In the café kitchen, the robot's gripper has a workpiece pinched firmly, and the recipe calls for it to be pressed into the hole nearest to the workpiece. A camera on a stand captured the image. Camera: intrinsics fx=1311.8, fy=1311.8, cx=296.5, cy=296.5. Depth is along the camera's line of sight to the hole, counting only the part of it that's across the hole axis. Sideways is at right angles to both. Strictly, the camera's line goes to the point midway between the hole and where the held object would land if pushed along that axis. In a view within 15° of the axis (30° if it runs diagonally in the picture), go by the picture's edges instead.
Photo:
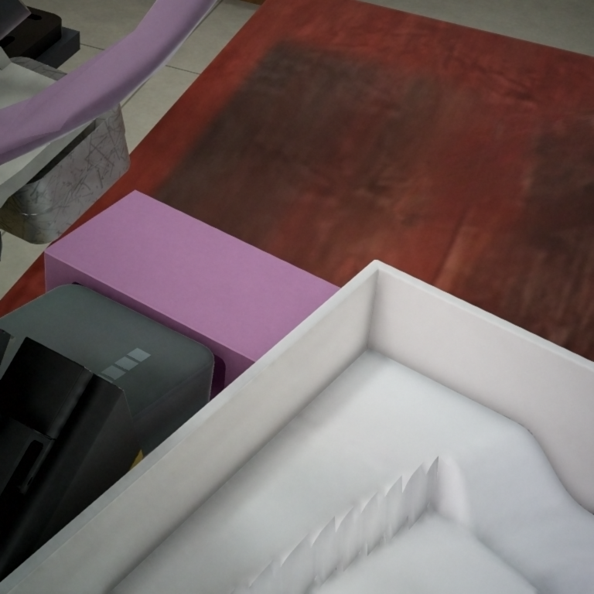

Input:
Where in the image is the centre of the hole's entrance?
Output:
(145, 344)
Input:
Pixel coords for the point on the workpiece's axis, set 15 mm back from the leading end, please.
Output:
(116, 356)
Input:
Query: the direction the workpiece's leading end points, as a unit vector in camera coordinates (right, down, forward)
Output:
[0.53, -0.37, 0.76]
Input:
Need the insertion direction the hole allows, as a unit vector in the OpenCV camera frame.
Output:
[0.55, -0.48, 0.68]
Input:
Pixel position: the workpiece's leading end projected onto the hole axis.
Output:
(142, 346)
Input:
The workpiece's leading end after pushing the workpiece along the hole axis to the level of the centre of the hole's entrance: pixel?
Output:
(146, 337)
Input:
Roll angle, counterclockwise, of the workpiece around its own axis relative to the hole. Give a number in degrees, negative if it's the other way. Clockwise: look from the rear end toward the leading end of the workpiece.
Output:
1
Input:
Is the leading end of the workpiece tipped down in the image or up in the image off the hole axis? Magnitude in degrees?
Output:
4 degrees down
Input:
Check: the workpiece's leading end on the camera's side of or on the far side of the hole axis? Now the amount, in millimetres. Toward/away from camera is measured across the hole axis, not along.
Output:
2.6 mm to the camera's side
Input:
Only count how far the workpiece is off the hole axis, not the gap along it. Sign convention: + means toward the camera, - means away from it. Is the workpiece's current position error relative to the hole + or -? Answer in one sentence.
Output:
The error is +.
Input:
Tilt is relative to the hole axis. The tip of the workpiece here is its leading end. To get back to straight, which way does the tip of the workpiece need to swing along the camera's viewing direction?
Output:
Toward the camera
